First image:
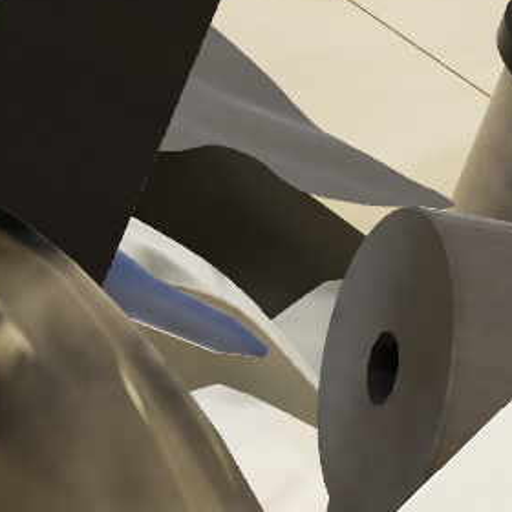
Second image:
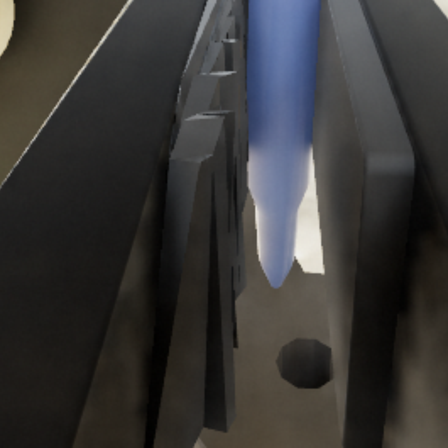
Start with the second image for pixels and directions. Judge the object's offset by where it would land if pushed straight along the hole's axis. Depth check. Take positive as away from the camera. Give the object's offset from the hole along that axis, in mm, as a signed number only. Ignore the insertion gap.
-3.2

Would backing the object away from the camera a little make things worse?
No

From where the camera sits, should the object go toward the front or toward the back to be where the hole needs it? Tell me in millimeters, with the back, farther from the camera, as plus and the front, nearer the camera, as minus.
+3.2 mm

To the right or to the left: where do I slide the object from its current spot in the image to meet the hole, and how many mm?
To the right, 5.8 mm

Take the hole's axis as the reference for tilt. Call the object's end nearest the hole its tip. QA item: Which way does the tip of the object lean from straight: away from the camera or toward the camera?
The tip leans 14.8° away from the camera.
